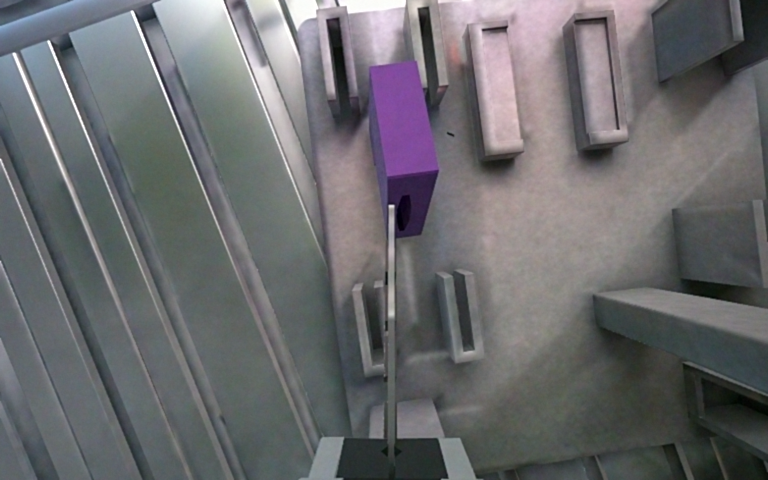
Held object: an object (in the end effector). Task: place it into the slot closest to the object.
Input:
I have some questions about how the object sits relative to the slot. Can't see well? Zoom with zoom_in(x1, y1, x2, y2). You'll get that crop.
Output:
zoom_in(200, 80, 600, 480)
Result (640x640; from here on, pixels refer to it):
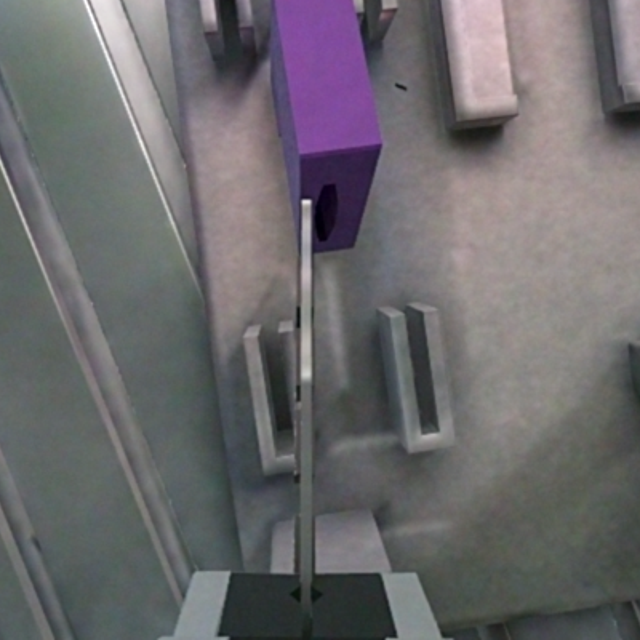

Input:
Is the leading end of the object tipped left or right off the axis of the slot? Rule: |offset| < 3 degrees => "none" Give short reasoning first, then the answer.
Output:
Leading end at (305, 243)
50 mm back along its center line: (304, 521)
If it were straight, that would be at (347, 517)
The difference has a component of 40.5 px left
At about 6.05 px/mm, that's 40.5 / 6.05 = 6.7 mm
Its rear end leans asin(6.7 / 50) = 8° that way, so its leading end points right
=> right

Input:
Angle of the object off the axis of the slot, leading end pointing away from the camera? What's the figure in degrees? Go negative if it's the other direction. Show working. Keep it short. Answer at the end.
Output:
If it were straight, the object would be seen about 72° from end-on
It's seen about 62° from end-on
Its rear end leans 72 - 62 = 10° towards the camera, so its leading end points away from the camera
=> 10

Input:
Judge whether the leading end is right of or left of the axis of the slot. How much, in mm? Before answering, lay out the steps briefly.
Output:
Leading end at (305, 243), slot at (325, 216)
Gap along the axis ≈ 7.0 mm
Pushed straight in, it lands at (299, 210)
Its miss has a component of 24.2 px left
Scale that way ≈ 4.94 px/mm
Offset = 24.2 / 4.94 = 4.9 mm
=> 4.9 mm left

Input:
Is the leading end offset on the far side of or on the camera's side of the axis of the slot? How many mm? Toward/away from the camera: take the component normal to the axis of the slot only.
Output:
6.0 mm to the camera's side
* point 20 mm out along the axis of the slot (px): (341, 310)
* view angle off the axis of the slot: 70 degrees
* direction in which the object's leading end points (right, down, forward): [0.01, -0.89, 0.45]
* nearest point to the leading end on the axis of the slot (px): (330, 248)
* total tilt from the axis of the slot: 13 degrees
